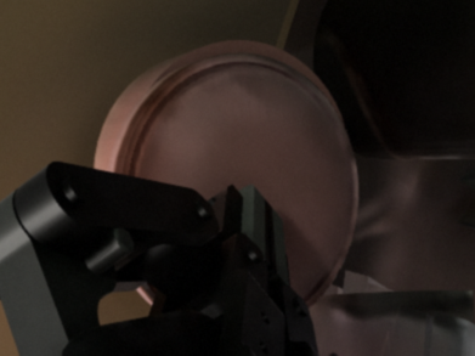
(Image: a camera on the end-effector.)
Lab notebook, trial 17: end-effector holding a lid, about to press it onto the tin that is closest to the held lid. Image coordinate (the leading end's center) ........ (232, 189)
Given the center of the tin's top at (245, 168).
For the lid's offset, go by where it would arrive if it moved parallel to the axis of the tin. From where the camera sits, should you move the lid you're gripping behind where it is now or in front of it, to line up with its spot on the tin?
Behind
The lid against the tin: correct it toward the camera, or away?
away
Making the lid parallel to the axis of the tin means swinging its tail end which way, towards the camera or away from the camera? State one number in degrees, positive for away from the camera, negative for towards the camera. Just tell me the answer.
-1.7
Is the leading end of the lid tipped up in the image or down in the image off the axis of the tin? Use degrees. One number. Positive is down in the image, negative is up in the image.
1.3
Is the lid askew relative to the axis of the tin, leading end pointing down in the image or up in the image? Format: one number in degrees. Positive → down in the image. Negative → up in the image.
1.3
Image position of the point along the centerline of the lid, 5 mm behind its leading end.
(239, 189)
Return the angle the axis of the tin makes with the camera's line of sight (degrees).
28.0 deg
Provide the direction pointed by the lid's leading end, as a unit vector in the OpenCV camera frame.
[-0.41, 0.15, 0.90]
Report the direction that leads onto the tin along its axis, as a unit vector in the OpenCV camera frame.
[-0.38, 0.13, 0.91]
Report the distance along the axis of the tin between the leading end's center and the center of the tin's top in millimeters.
3.7 mm
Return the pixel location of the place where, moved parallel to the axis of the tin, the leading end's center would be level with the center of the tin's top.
(227, 189)
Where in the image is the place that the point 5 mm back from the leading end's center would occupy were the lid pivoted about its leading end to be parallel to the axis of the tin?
(239, 190)
